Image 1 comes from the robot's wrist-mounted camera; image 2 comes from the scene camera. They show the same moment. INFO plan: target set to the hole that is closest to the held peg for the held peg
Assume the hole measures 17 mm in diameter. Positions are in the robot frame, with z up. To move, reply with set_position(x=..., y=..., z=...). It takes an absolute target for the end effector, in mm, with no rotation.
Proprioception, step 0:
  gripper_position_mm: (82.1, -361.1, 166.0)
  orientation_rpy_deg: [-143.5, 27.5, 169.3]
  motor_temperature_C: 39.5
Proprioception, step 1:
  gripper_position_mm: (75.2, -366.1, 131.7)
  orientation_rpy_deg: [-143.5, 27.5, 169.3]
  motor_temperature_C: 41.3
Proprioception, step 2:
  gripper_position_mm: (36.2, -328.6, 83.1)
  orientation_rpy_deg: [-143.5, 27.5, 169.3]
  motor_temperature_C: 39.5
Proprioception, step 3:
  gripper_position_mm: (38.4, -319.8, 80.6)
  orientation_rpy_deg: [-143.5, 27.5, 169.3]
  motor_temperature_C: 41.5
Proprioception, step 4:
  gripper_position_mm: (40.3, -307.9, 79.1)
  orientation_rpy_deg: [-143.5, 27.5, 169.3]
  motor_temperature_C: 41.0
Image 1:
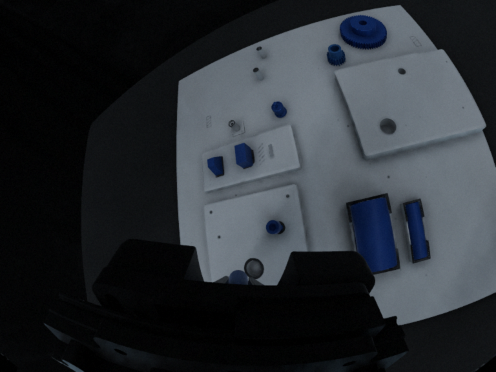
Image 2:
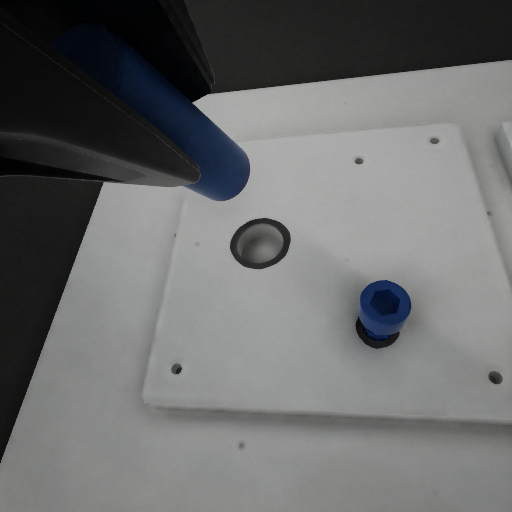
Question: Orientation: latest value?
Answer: [-143.5, 27.5, 169.3]

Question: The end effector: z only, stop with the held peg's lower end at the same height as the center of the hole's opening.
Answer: set_position(x=40.3, y=-307.9, z=39.8)

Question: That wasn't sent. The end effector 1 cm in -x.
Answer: set_position(x=30.3, y=-307.9, z=79.1)

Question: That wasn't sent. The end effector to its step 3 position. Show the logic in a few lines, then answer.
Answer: Now at (40.3, -307.9, 79.1)
Move by (-1.9, -11.9, 1.5)
x: 40.3 - 1.9 = 38.4
y: -307.9 - 11.9 = -319.8
z: 79.1 + 1.5 = 80.6
Final answer: set_position(x=38.4, y=-319.8, z=80.6)
